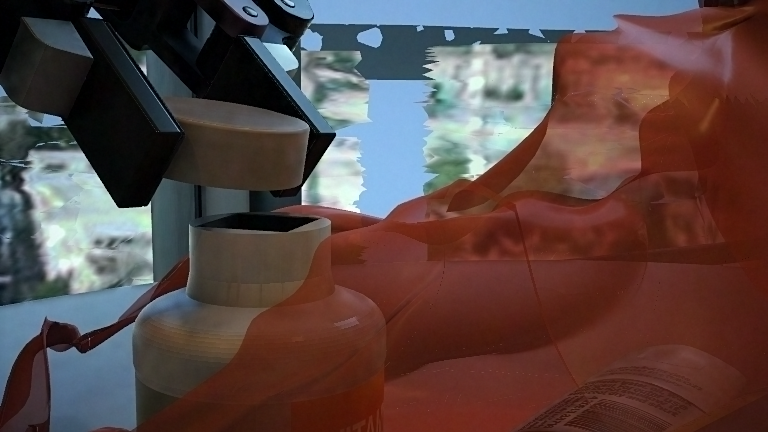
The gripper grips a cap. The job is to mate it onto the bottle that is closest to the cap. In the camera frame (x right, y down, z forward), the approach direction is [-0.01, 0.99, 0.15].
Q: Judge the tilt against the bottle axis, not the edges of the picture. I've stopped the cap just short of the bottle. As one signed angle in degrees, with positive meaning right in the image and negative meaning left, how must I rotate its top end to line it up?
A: -8°
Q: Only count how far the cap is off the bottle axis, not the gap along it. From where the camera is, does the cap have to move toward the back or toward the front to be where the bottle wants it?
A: front
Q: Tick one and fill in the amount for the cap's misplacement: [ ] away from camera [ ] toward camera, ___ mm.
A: Away from camera, 8.2 mm
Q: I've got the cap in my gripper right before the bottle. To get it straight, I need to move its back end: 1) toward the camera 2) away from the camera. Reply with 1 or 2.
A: 2
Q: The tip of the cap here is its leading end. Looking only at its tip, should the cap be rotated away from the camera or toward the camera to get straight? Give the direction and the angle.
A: Toward the camera, 5°
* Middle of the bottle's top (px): [260, 221]
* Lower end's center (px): [215, 168]
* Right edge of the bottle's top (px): [331, 221]
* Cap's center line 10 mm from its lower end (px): [220, 124]
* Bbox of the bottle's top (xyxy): [189, 211, 330, 233]
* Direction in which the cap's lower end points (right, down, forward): [-0.16, 0.96, 0.22]
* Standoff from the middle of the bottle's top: 11.0 mm
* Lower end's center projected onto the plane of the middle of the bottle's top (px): [216, 216]
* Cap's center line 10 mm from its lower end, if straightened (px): [214, 124]
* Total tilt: 10°
